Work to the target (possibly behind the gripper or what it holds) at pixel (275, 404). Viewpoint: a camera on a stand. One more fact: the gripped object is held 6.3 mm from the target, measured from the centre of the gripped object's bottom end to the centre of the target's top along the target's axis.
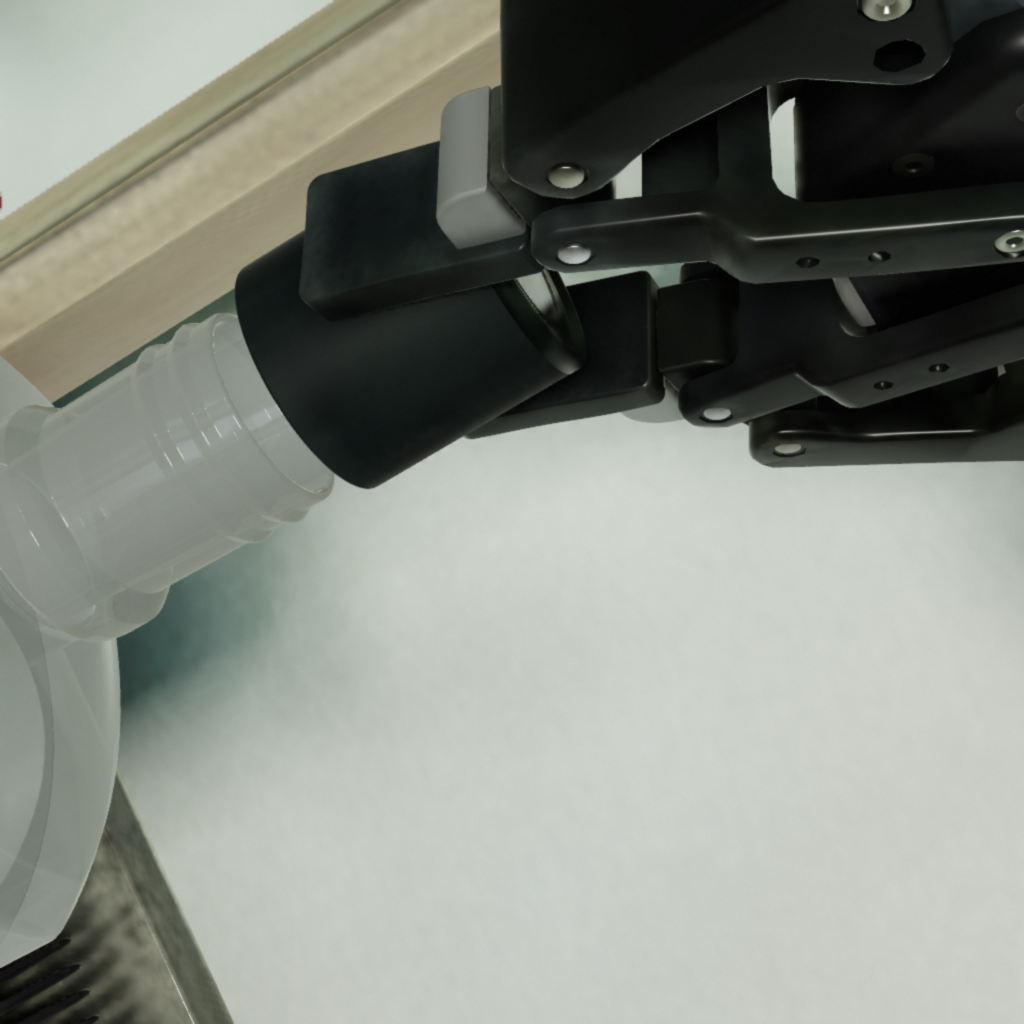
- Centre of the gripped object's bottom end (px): (310, 378)
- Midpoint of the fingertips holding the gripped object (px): (382, 322)
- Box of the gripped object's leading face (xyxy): [232, 267, 382, 490]
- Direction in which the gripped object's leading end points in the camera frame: [-0.85, 0.46, 0.26]
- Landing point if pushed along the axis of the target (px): (278, 397)
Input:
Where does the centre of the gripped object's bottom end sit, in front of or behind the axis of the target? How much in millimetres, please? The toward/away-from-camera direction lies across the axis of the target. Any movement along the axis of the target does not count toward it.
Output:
Behind, 3 mm
